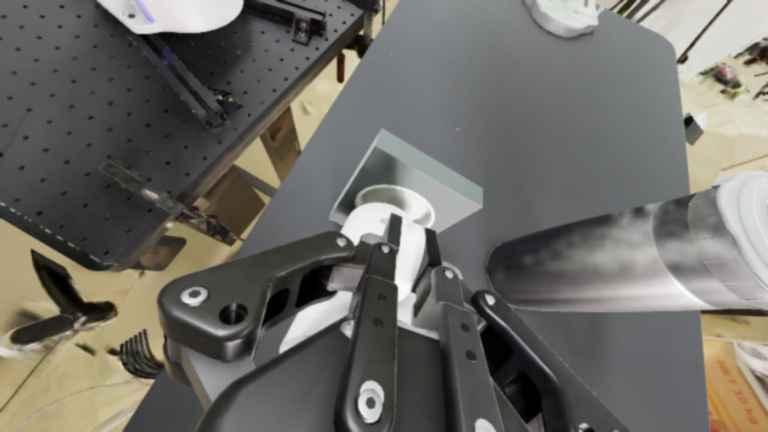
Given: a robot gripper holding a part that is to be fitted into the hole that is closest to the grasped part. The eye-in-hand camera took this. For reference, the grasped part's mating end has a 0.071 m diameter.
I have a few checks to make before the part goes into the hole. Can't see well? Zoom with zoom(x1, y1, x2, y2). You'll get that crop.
zoom(320, 170, 460, 310)
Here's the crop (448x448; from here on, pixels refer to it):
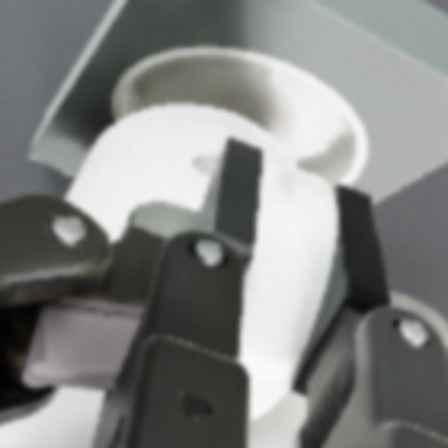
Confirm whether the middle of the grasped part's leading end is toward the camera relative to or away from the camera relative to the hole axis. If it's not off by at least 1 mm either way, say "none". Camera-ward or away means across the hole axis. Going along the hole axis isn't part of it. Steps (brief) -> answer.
Leading end at [195, 192], hole at [236, 136]
Gap along the axis ≈ 14.7 mm
Pushed straight in, it lands at [206, 154]
Its miss has a component of 24.7 px away from the camera
Scale that way ≈ 1.76 px/mm
Offset = 24.7 / 1.76 = 14.0 mm
Final answer: Away
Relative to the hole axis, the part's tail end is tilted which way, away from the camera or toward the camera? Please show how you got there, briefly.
If it were straight, the part would be seen about 60° from end-on
It's seen about 43° from end-on
Its tail end leans 60 - 43 = 17° toward the camera, so its leading end points away from the camera
Final answer: Toward
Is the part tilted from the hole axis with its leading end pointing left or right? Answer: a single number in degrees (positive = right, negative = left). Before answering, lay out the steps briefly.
Leading end at [195, 192]
10 mm back along its center line: [190, 214]
If it were straight, that would be at [187, 219]
The difference has a component of 1.2 px right
At about 3.3 px/mm, that's 1.2 / 3.3 = 0.4 mm
Its tail end leans asin(0.4 / 10) = 2° that way, so its leading end points left
Final answer: -2
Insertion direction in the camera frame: [0.23, -0.80, 0.55]
